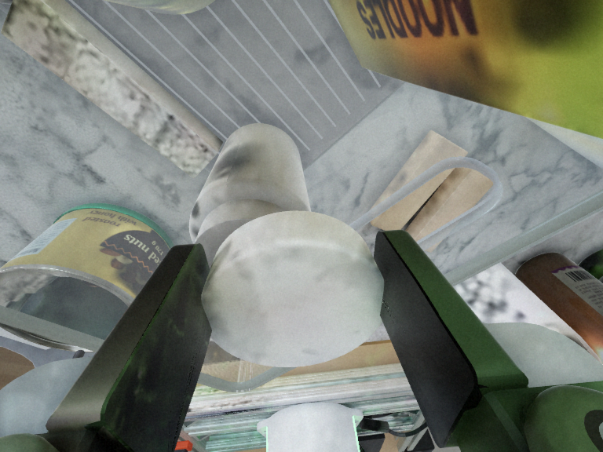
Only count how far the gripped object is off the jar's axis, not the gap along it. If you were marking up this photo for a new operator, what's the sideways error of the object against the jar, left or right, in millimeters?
Right, 14.4 mm
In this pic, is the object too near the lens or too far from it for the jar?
Too near
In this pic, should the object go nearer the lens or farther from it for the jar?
Farther
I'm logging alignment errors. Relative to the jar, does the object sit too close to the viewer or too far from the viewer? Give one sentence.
It sits too close to the viewer.
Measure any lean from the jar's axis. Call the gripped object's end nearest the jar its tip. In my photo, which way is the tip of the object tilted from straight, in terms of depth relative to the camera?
Away from the camera
